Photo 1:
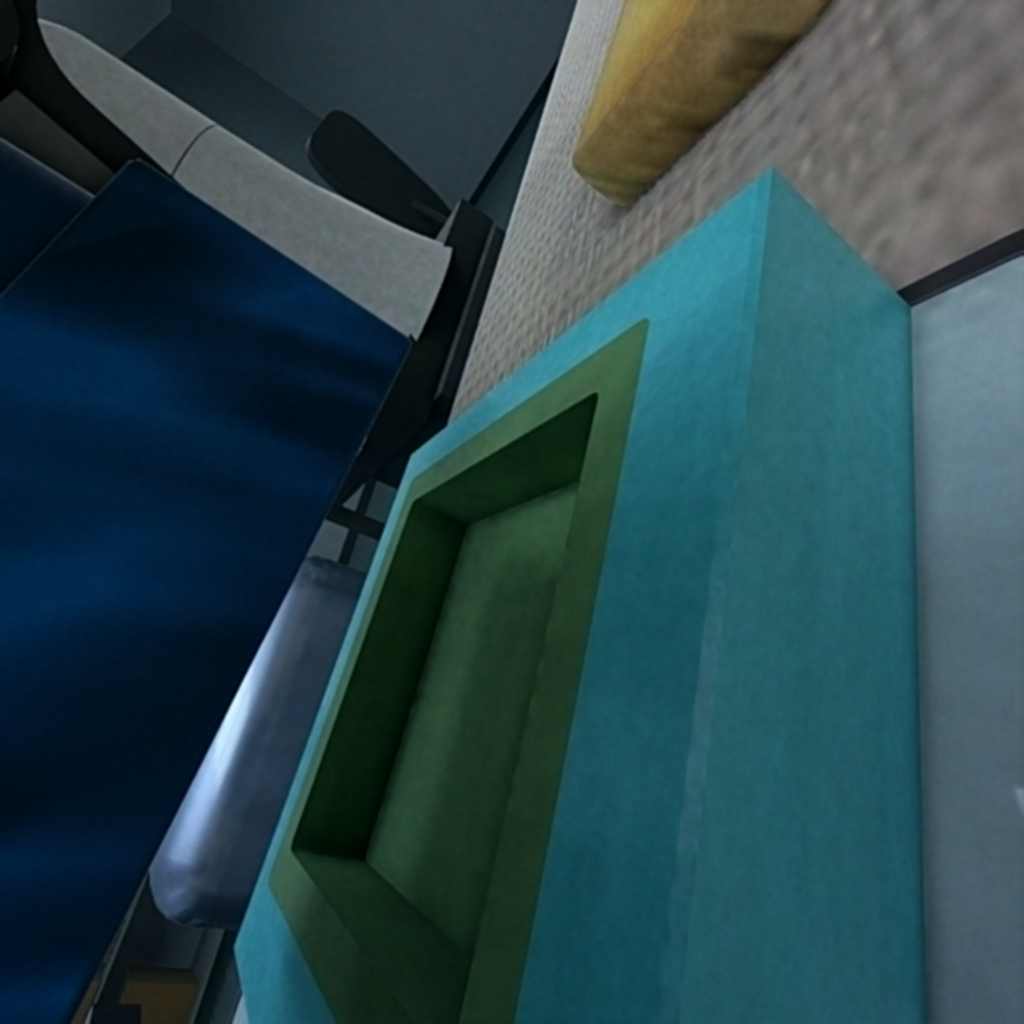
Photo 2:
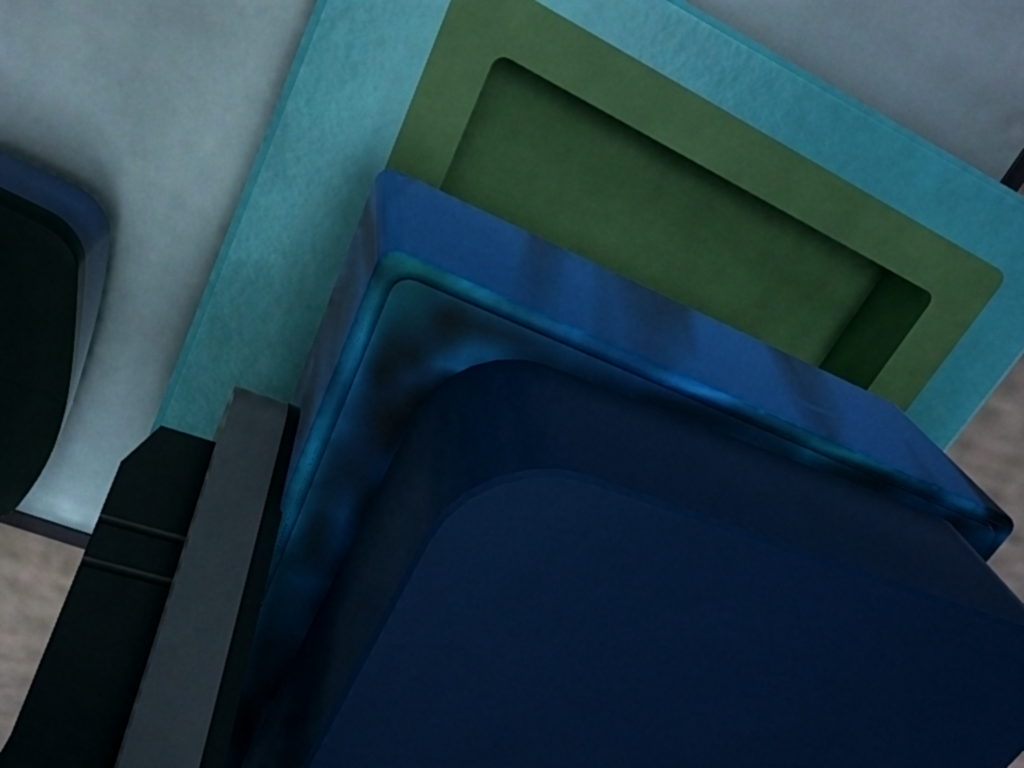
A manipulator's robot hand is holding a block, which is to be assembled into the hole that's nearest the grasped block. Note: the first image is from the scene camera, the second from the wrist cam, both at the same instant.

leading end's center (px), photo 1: [203, 684]
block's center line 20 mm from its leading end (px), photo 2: [567, 637]
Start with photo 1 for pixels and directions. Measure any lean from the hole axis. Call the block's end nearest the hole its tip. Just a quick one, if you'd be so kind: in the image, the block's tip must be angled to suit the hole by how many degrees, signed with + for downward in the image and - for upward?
-4°
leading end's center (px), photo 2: [536, 519]
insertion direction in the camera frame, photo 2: [-0.07, -0.44, 0.90]
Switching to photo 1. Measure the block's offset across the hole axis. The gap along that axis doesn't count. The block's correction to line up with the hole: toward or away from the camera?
Away
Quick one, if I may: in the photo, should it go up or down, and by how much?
Up, 10 mm
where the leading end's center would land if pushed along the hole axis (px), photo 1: [419, 738]
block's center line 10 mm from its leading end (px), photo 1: [108, 653]
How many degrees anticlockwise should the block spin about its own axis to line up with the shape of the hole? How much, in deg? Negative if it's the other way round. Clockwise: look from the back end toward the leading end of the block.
-1
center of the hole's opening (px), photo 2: [610, 388]
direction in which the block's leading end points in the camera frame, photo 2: [-0.14, -0.47, 0.87]
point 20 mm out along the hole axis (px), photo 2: [636, 457]
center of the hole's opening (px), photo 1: [417, 660]
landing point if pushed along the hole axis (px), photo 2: [518, 413]
